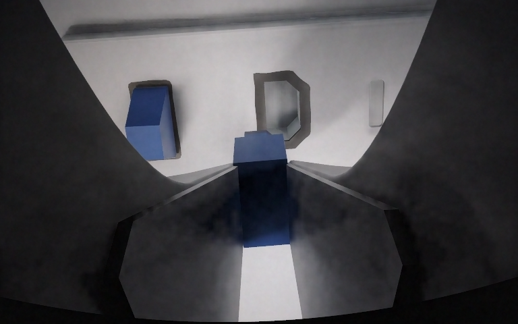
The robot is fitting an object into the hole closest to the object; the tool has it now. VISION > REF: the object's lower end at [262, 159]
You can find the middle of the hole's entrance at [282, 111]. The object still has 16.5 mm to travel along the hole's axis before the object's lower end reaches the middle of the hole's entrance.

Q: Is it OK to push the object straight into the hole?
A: Not yet. Move the object 6.8 mm right and 7.3 mm towards the camera. Then guide it straight in.
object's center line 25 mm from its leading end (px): [264, 201]
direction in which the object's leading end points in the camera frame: [-0.01, -0.38, 0.93]
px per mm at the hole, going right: 3.5
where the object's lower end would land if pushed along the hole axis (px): [261, 137]
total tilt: 2°
